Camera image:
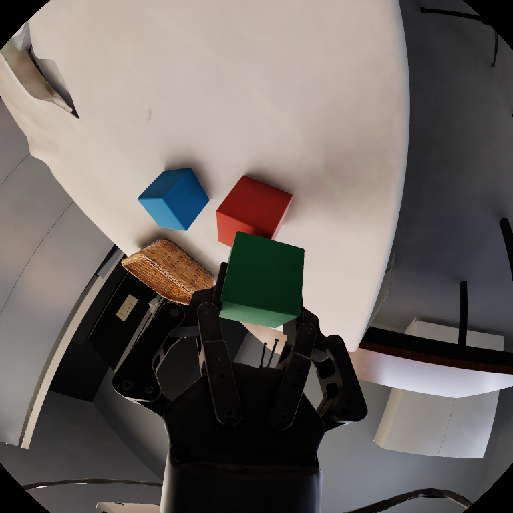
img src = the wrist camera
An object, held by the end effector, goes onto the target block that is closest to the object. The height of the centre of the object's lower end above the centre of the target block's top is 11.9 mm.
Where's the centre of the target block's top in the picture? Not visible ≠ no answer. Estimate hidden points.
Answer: [241, 239]
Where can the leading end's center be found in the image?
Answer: [262, 254]
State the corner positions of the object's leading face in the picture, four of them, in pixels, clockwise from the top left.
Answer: [237, 229], [305, 248], [282, 274], [227, 260]
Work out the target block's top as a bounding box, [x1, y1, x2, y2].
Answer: [215, 210, 272, 263]
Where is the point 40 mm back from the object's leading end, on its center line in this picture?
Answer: [255, 303]
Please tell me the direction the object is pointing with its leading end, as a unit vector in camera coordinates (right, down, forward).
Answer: [0.15, -0.86, 0.48]
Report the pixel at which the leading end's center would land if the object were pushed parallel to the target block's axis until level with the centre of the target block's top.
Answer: [268, 243]
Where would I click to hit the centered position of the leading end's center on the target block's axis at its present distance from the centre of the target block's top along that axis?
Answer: [235, 249]
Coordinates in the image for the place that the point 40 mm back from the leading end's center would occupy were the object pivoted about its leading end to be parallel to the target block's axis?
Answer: [240, 299]
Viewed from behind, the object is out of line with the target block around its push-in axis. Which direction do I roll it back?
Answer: Counterclockwise
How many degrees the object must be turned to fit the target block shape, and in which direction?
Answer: 7° counterclockwise
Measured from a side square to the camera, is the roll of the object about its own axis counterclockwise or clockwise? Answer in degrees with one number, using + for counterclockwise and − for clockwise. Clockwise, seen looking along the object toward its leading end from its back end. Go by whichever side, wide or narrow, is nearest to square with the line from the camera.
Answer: -11
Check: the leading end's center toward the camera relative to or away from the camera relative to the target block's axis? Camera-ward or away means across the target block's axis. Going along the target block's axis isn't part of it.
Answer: toward
